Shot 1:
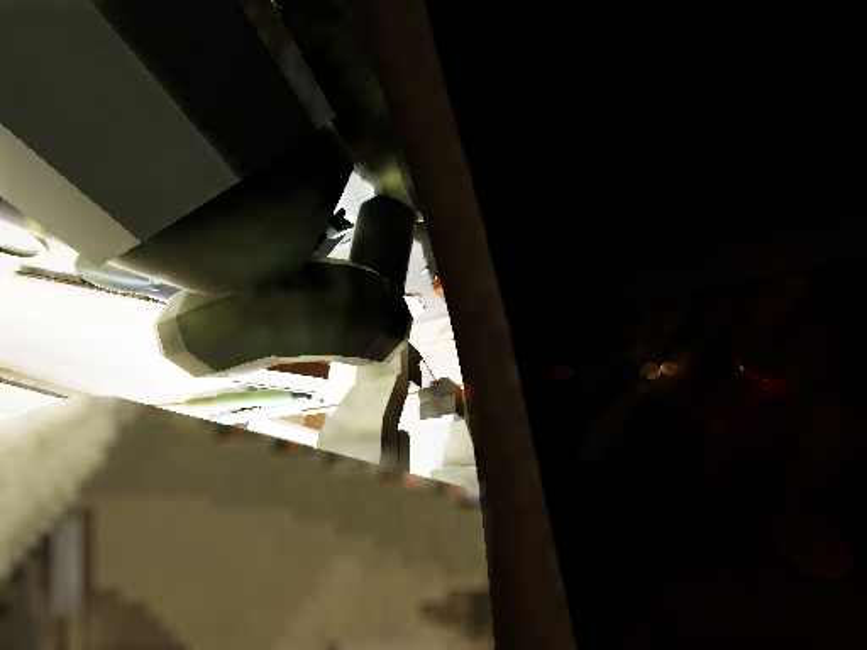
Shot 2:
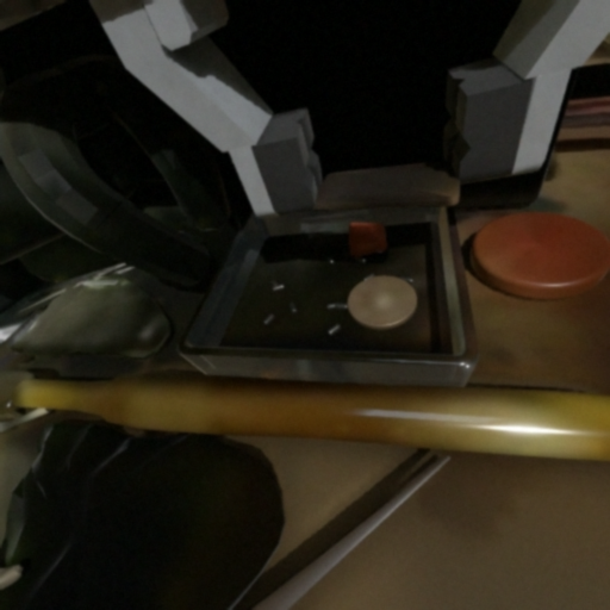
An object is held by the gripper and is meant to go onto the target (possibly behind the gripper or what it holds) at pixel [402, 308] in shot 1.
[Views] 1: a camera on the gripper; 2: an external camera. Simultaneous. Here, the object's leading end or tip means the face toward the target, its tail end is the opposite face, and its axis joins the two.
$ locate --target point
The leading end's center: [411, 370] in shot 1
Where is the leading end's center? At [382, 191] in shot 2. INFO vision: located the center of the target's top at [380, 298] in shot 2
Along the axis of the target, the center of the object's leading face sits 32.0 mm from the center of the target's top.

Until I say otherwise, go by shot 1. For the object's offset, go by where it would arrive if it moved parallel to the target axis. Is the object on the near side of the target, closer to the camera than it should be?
No
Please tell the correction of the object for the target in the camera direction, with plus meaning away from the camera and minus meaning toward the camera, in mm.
-1 mm
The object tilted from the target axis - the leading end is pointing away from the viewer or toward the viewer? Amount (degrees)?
Away, 1°
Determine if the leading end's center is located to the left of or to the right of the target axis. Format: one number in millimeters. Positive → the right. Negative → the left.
4
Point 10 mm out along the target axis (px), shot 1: [401, 326]
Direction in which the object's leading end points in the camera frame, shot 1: [-0.06, -0.82, 0.57]
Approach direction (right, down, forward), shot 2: [0.25, 0.65, 0.72]
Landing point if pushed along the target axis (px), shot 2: [390, 289]
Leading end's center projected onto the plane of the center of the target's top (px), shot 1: [411, 309]
